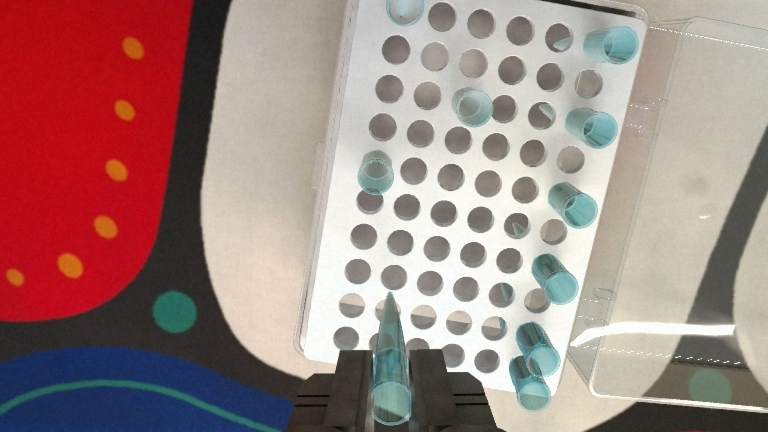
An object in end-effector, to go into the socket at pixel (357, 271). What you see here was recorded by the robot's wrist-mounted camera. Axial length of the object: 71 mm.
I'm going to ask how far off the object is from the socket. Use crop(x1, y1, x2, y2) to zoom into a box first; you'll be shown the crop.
crop(330, 200, 490, 360)
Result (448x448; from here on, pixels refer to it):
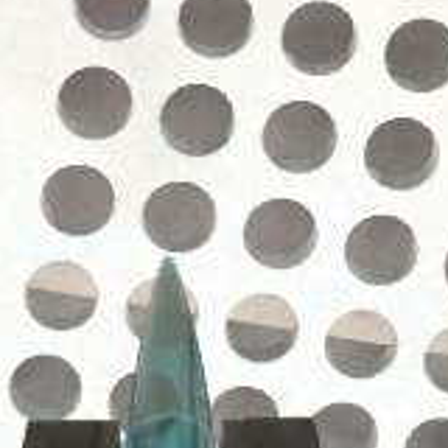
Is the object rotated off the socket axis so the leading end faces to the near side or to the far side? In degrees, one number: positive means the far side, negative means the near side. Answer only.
2.5
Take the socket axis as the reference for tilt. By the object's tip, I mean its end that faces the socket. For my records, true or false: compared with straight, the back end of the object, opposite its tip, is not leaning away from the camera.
True
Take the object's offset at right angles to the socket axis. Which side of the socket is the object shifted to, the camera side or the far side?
The far side, 5.9 mm.
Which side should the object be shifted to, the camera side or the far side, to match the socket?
The camera side, 5.9 mm.
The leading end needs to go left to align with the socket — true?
yes
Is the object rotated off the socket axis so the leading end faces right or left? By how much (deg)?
right, 0.5°
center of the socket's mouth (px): (78, 200)
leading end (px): (168, 262)
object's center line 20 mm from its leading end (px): (169, 326)
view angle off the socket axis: 18.2°
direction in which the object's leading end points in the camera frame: [0.00, -0.20, 0.98]
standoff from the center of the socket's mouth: 1.8 mm
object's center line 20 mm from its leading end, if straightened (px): (170, 335)
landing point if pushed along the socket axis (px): (167, 256)
